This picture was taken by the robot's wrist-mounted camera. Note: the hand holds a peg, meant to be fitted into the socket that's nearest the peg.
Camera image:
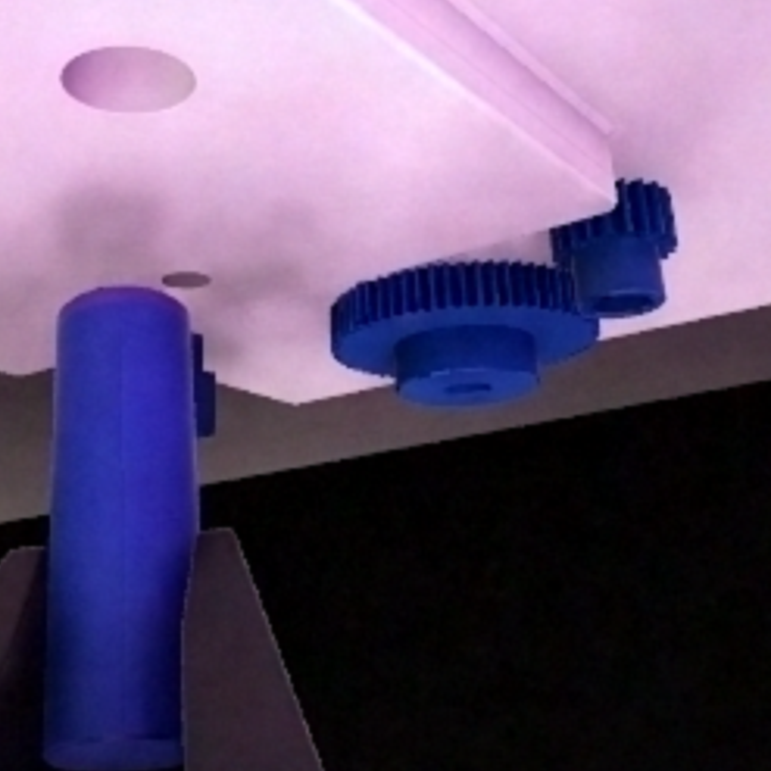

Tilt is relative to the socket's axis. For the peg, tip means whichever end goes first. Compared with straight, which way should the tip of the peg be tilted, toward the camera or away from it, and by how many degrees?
Toward the camera, 13°
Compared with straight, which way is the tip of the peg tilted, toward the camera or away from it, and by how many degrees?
Away from the camera, 13°
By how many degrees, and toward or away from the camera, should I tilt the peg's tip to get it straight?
13 degrees, toward the camera.
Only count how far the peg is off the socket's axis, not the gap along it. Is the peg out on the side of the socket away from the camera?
Yes
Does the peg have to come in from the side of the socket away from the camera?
Yes
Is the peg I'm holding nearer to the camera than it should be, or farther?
It's farther than it should be.
